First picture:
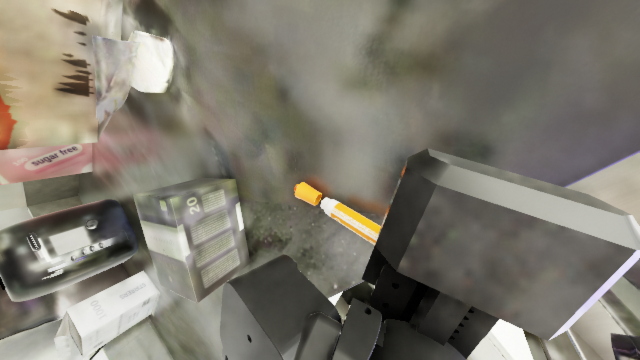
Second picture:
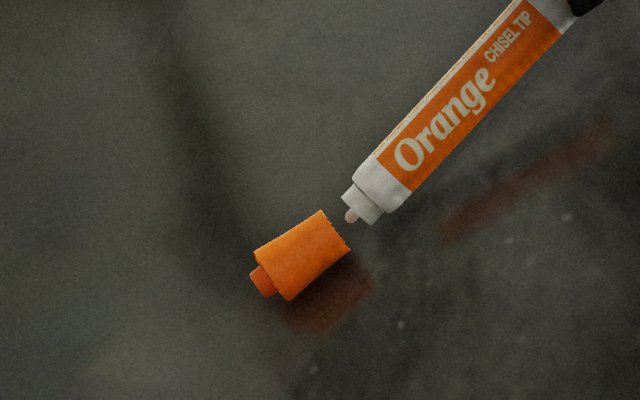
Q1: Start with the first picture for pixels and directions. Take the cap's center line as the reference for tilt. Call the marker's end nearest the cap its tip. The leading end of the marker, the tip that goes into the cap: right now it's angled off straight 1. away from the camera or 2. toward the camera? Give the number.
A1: 1
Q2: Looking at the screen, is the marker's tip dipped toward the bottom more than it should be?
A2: No
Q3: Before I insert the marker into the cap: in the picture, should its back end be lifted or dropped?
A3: Lifted
